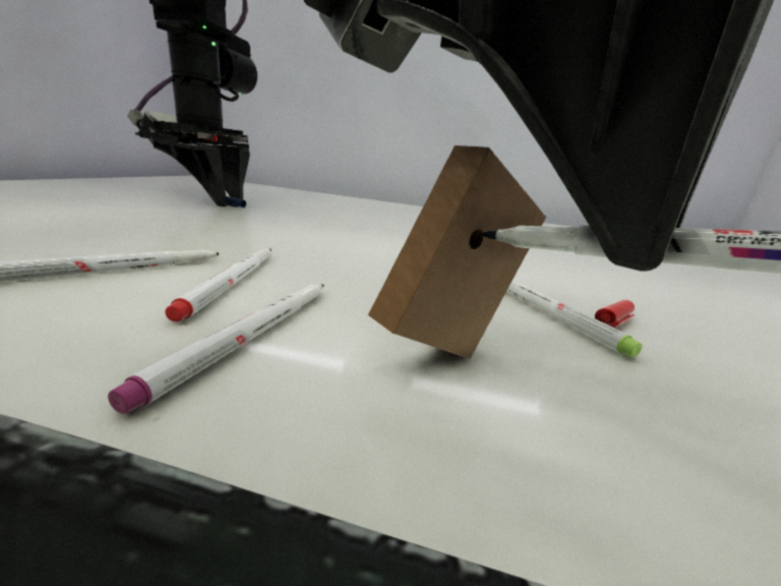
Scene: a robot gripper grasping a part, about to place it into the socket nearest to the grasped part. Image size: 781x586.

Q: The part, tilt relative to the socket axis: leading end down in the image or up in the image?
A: down
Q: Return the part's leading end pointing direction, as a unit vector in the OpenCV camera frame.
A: [-0.74, -0.17, 0.66]
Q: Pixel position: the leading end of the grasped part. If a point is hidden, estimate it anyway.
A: [482, 234]
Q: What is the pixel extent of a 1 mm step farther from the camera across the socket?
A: 1.6
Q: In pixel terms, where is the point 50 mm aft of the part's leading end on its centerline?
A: [629, 243]
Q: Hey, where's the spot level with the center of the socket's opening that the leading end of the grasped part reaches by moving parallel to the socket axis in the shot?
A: [480, 233]
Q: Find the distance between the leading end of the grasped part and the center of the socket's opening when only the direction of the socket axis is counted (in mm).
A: 1.1 mm
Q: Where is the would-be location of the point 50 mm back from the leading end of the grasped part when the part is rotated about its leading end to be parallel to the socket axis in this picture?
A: [612, 271]
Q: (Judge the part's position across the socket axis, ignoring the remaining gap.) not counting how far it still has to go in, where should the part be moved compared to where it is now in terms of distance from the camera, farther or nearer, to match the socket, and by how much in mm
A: nearer, 1.0 mm
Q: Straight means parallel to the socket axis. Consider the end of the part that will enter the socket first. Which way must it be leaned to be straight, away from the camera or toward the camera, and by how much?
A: Away from the camera, 9.0°
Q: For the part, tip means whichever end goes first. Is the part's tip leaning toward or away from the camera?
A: It's leaning toward the camera.
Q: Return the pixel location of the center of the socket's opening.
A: [476, 239]
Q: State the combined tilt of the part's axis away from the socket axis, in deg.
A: 14.4°
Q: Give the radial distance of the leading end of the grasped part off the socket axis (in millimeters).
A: 2.8 mm
